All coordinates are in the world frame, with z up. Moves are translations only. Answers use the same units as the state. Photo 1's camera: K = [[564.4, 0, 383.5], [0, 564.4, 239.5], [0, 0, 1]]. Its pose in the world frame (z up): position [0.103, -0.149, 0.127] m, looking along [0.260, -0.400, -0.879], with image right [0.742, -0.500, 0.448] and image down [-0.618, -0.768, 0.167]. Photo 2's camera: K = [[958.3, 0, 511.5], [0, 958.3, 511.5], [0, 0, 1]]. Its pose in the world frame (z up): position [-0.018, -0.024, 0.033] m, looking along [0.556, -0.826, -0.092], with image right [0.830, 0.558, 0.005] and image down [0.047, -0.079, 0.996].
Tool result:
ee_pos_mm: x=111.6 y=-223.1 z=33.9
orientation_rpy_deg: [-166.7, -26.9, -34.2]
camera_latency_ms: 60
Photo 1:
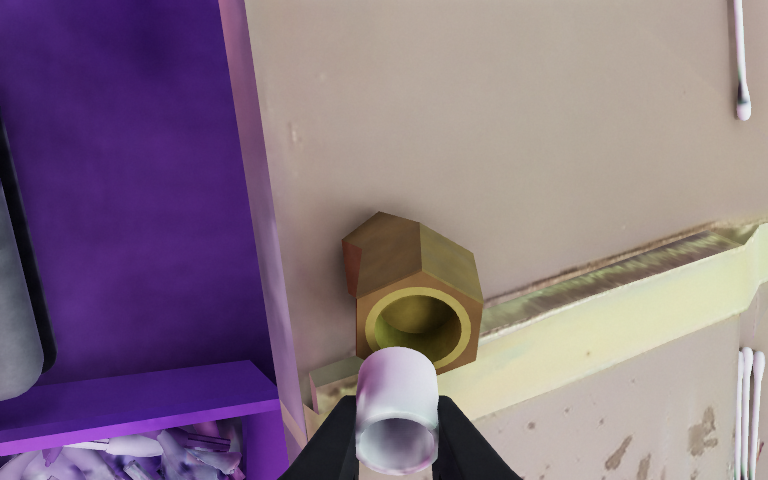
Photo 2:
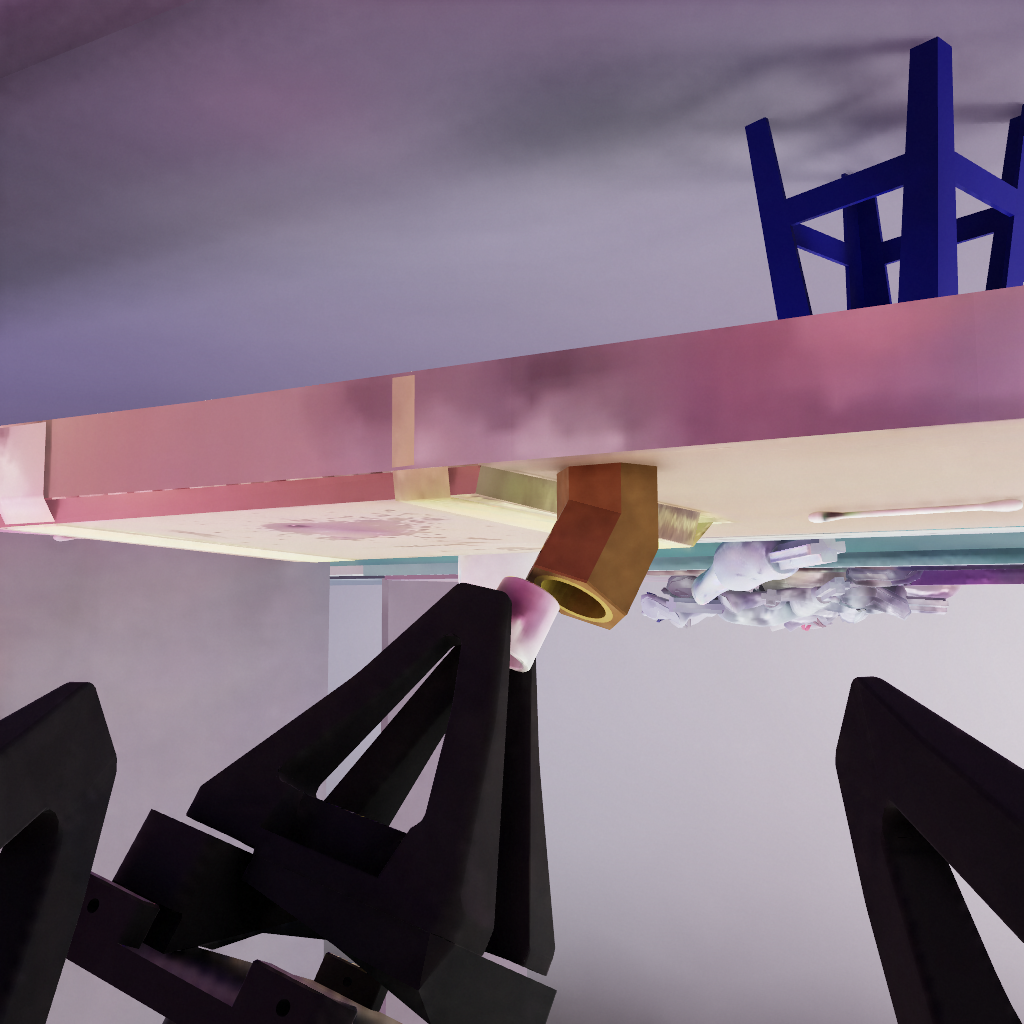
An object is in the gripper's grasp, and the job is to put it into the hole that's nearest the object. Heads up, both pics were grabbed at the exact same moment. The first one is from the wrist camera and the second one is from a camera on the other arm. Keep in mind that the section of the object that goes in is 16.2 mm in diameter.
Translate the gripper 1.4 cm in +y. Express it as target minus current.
x=0.0 y=14.0 z=0.0
